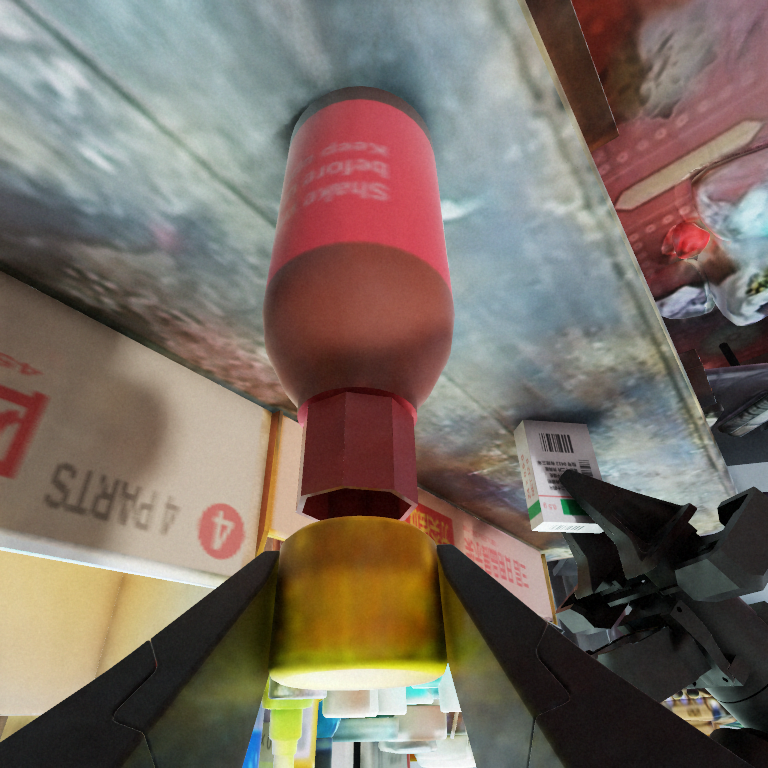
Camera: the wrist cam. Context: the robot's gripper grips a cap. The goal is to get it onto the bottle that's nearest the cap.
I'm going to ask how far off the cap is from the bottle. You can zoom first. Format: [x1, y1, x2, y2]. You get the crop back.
[230, 410, 540, 720]
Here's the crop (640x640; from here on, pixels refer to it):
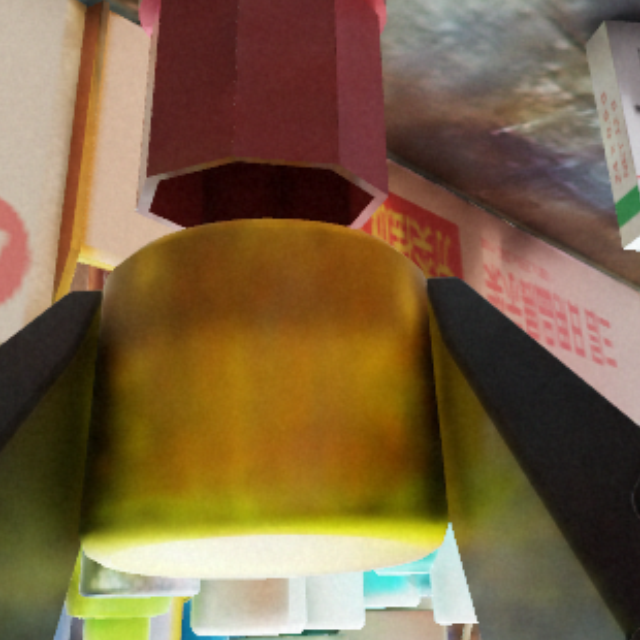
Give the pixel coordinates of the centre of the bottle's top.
(260, 204)
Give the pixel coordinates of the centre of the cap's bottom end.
(266, 274)
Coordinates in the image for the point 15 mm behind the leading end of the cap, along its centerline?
(265, 424)
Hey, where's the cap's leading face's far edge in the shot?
(265, 322)
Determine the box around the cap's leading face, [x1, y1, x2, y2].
[112, 211, 418, 322]
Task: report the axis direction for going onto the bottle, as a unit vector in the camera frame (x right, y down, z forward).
[-0.02, -0.83, 0.56]
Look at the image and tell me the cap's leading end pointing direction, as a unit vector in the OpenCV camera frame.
[-0.03, -0.79, 0.61]
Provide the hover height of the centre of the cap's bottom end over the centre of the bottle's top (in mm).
7.8
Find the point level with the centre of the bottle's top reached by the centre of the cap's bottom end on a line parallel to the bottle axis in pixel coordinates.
(267, 204)
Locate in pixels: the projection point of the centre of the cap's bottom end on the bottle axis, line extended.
(259, 274)
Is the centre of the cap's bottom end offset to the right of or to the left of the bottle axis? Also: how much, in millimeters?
0.8 mm right
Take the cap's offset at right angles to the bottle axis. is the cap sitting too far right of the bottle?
yes
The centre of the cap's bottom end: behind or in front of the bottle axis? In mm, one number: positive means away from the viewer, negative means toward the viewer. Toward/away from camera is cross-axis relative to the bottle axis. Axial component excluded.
-0.1
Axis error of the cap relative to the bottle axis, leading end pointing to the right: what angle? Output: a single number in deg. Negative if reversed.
-0.6
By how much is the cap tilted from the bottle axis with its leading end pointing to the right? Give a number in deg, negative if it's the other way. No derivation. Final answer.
-0.6
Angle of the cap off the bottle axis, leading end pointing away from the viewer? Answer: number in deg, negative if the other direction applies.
4.0
